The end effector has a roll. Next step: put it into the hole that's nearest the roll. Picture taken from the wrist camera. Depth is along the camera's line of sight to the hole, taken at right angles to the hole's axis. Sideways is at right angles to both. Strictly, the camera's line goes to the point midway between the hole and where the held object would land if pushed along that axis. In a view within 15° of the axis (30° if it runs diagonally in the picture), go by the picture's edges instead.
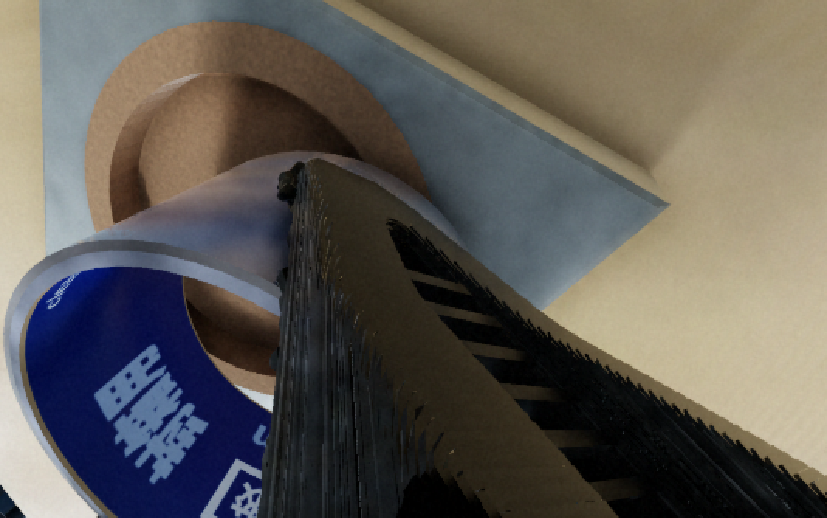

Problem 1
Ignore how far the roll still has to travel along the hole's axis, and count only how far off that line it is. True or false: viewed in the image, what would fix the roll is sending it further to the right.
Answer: False

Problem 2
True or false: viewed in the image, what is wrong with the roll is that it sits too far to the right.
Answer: True
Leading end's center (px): [308, 321]
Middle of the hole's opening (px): [236, 254]
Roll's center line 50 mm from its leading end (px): [209, 466]
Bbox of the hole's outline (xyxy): [109, 74, 397, 377]
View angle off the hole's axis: 41°
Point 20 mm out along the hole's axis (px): [194, 291]
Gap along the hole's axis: 4.5 mm
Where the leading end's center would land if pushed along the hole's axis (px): [314, 312]
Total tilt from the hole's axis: 4°
